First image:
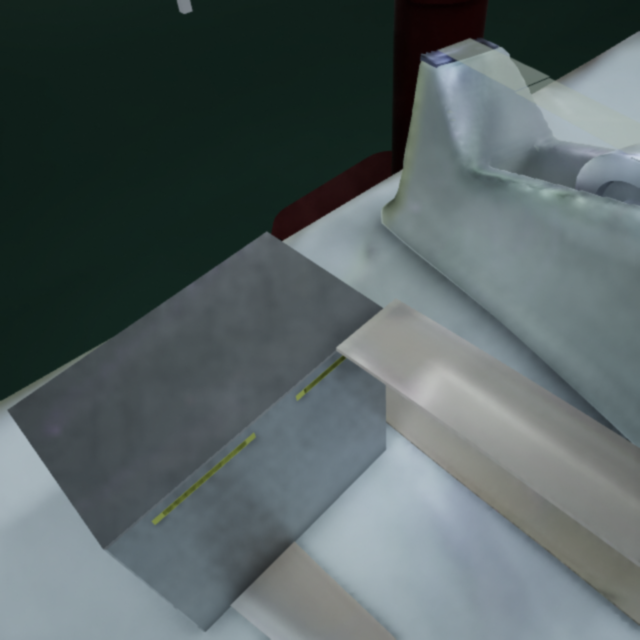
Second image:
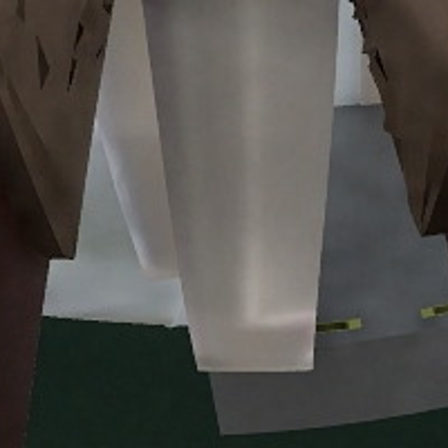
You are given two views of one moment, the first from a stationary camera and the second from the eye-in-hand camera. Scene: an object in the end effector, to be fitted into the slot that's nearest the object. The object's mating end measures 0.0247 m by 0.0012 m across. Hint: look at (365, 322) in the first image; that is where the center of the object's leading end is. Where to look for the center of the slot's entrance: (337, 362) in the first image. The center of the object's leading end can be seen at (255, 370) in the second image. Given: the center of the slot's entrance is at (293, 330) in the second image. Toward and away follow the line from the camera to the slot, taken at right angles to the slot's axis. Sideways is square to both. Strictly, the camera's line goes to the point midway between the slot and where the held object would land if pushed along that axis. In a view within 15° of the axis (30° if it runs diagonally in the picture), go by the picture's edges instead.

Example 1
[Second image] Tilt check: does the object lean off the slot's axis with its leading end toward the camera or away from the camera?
away

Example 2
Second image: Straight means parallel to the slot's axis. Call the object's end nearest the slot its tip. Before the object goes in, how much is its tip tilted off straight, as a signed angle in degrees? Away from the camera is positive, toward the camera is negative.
+3°

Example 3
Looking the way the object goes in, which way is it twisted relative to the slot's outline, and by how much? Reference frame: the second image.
Clockwise, 6°

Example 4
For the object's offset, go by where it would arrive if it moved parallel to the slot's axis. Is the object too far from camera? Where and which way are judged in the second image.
No

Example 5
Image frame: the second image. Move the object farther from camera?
Yes
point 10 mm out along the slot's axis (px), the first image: (363, 383)
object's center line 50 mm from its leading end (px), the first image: (533, 429)
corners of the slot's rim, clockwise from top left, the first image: (303, 389), (368, 333), (368, 338), (304, 393)
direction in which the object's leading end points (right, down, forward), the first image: [-0.69, -0.47, 0.55]
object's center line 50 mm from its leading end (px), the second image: (244, 248)
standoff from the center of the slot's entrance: 2.5 mm
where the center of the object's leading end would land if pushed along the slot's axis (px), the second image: (255, 374)
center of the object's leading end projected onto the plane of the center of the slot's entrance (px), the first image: (358, 317)

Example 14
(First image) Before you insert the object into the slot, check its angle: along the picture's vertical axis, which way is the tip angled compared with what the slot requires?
Down
